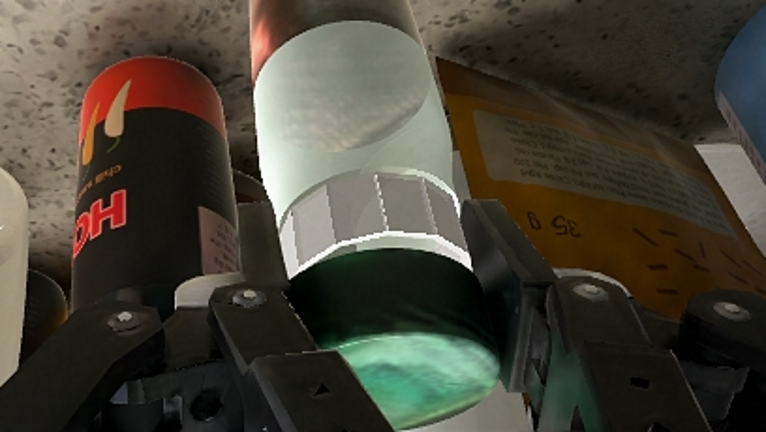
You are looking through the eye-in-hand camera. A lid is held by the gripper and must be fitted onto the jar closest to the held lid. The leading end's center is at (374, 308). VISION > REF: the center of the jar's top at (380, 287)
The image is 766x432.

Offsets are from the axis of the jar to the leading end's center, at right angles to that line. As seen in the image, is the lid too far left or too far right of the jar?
Too far left
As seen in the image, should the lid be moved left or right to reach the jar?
Right
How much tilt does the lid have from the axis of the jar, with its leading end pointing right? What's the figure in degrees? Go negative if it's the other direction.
2
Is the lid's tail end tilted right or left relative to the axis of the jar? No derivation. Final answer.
Left
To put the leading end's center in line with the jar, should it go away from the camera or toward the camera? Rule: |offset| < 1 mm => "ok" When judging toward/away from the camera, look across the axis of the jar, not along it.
Toward
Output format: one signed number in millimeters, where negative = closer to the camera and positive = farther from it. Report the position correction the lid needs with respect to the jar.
-2.6
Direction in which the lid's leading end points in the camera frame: [-0.03, -0.78, 0.62]
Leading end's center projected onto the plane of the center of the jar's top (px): (372, 295)
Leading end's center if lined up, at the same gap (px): (382, 299)
